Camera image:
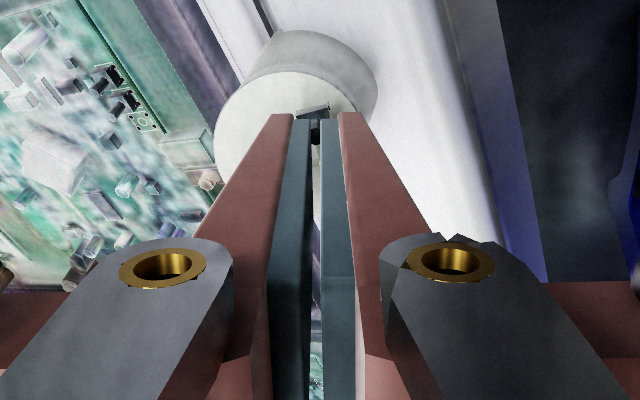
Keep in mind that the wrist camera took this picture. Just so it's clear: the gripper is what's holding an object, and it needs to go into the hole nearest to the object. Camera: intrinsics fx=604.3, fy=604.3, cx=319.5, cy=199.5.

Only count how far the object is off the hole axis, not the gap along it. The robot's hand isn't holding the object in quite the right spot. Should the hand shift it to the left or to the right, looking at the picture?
It should shift it to the left.
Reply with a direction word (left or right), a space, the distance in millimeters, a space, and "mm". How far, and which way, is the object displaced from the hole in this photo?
right 5.3 mm
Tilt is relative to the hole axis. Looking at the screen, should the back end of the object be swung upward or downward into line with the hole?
upward
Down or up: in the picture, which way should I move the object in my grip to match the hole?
down
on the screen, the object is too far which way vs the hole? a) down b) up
b
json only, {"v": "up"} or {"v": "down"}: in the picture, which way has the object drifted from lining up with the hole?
{"v": "up"}
